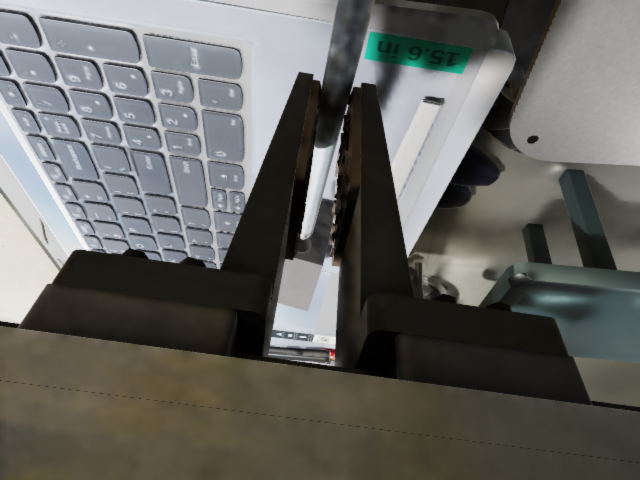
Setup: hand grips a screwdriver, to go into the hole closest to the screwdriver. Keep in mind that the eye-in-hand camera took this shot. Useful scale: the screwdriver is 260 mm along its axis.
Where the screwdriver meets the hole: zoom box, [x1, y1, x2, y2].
[260, 180, 360, 280]
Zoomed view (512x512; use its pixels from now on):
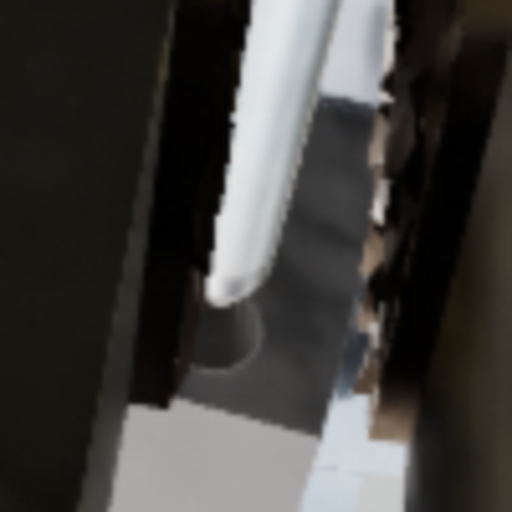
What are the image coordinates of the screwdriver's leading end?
x=220, y=295
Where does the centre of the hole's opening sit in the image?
x=213, y=329
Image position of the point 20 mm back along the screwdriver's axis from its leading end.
x=241, y=203
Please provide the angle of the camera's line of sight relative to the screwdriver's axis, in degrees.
24 degrees
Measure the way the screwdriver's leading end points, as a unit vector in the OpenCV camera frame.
[-0.12, 0.39, 0.91]
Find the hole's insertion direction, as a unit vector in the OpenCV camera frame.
[-0.16, 0.54, 0.82]
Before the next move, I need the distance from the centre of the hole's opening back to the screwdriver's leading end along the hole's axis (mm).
2.0 mm
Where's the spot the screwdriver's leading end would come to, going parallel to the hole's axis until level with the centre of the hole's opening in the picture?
x=218, y=306
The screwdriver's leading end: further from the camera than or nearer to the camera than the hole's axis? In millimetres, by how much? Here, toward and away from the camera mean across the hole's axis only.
further, 2.6 mm
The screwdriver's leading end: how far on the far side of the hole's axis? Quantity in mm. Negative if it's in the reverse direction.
2.6
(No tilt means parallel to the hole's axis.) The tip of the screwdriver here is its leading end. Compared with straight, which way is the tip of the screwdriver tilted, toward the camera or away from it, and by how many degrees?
Away from the camera, 11°
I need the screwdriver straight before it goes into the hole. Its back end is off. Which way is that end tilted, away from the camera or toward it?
Toward the camera.
